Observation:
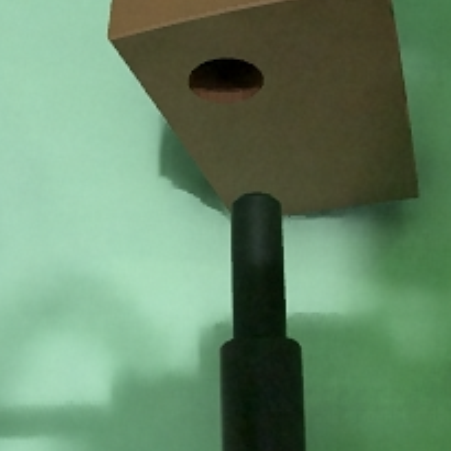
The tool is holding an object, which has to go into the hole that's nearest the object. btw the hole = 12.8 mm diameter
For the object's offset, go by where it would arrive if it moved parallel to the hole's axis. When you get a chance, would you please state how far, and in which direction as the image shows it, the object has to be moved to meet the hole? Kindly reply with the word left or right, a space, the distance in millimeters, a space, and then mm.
left 4.3 mm
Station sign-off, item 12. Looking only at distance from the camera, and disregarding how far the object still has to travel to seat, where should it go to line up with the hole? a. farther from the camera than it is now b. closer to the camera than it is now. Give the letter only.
a
